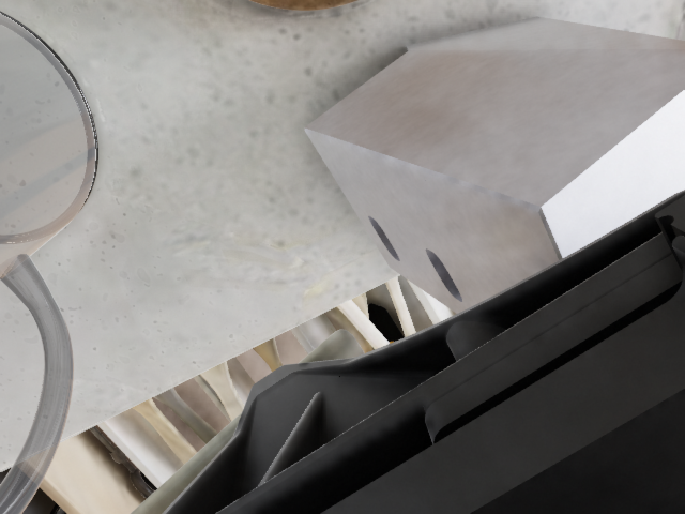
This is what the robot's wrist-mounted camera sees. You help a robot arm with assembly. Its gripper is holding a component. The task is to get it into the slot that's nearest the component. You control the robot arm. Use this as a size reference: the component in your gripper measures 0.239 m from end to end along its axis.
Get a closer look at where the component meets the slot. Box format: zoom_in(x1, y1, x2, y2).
zoom_in(310, 200, 500, 390)
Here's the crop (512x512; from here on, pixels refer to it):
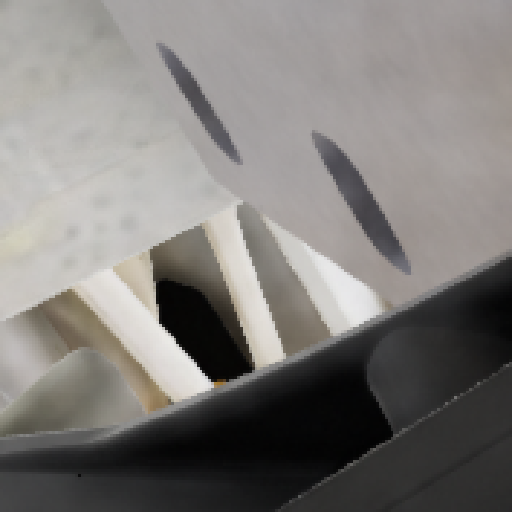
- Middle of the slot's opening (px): (362, 203)
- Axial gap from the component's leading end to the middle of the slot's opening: 35 mm
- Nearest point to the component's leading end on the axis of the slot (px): (126, 396)

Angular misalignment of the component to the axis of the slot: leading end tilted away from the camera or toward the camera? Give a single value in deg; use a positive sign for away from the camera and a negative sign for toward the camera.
8

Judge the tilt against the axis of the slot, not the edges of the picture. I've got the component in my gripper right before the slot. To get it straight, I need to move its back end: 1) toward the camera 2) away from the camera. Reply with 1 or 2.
2

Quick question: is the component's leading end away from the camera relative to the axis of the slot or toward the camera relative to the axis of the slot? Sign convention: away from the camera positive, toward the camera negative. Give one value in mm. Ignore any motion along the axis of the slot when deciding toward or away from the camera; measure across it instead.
-7

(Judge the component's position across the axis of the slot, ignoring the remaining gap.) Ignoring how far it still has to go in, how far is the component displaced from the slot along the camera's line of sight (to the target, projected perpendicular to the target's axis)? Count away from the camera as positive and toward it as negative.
-7 mm
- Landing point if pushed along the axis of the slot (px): (375, 196)
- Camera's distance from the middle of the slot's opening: 18.6 cm
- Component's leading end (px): (131, 395)
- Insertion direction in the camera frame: [0.78, -0.61, 0.14]
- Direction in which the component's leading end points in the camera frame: [0.75, -0.61, 0.27]
